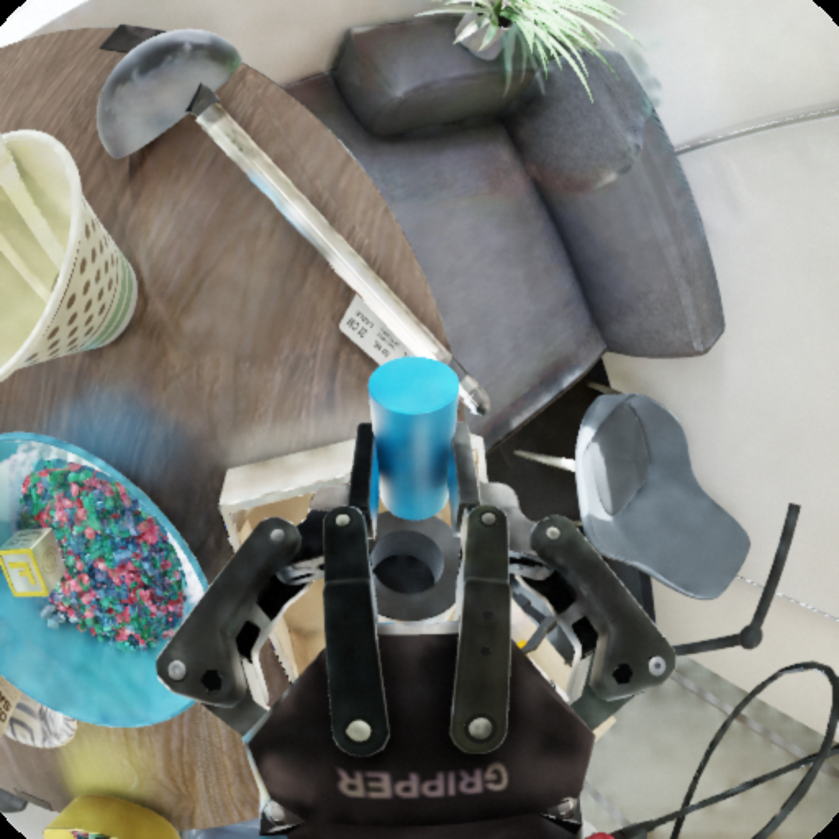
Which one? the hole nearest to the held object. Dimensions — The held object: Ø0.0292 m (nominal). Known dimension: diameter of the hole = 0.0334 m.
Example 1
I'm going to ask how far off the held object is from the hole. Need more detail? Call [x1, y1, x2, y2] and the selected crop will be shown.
[240, 370, 560, 690]
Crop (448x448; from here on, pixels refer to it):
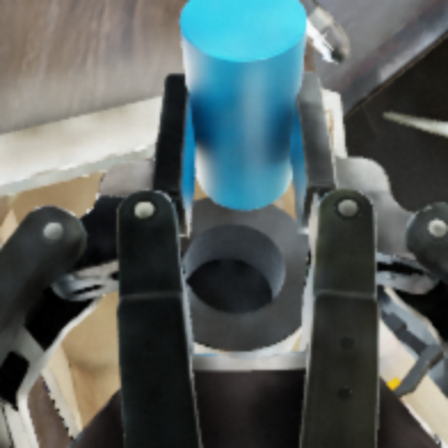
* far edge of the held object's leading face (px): (251, 134)
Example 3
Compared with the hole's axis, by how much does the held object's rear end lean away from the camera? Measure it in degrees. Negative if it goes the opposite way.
-2
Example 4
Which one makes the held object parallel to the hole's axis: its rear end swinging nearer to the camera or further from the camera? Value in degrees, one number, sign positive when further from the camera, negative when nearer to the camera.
2
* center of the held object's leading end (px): (244, 170)
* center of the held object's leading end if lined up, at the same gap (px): (244, 221)
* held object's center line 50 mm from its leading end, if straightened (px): (267, 46)
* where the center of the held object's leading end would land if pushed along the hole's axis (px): (235, 220)
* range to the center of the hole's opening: 18.6 cm
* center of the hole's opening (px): (234, 267)
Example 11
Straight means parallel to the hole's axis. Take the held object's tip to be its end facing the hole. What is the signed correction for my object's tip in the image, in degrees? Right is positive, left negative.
-6°
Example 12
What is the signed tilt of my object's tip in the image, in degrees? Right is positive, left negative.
6°
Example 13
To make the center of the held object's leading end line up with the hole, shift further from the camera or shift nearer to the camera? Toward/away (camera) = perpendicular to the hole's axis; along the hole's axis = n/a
nearer
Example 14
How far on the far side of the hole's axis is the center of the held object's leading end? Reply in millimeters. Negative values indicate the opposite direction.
18
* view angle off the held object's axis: 36 degrees
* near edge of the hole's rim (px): (225, 312)
